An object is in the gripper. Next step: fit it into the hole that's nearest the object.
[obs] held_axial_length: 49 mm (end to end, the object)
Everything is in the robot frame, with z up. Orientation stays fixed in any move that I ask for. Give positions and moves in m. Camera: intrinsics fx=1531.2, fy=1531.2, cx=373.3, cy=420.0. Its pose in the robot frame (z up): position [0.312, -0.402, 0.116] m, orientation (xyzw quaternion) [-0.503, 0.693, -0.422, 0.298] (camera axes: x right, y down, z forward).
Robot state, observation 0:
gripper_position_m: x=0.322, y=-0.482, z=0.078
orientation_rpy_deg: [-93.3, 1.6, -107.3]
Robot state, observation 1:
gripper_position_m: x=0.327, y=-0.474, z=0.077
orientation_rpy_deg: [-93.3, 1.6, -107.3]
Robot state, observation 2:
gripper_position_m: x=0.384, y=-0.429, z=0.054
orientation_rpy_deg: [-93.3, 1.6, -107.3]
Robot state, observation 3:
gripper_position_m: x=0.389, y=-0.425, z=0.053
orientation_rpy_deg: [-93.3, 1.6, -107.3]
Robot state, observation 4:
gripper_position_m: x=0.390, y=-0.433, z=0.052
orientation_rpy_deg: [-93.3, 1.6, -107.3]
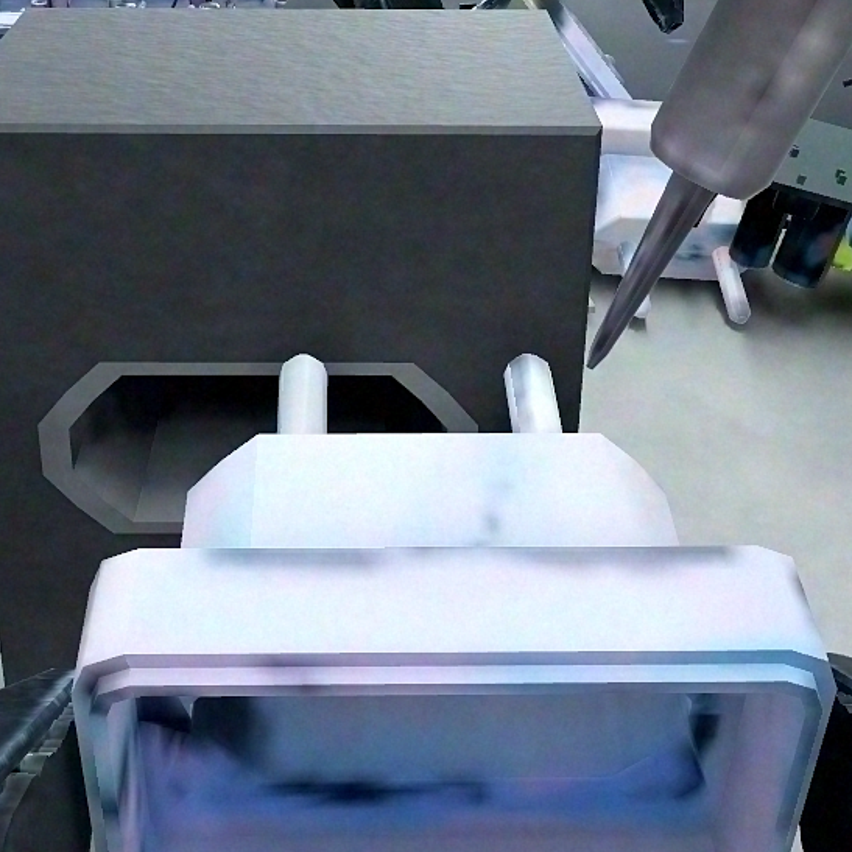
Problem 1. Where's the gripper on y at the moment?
-0.433
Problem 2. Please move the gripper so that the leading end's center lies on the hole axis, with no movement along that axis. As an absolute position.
x=0.394, y=-0.419, z=0.036
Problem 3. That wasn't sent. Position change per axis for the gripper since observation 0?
x=0.068, y=0.049, z=-0.026
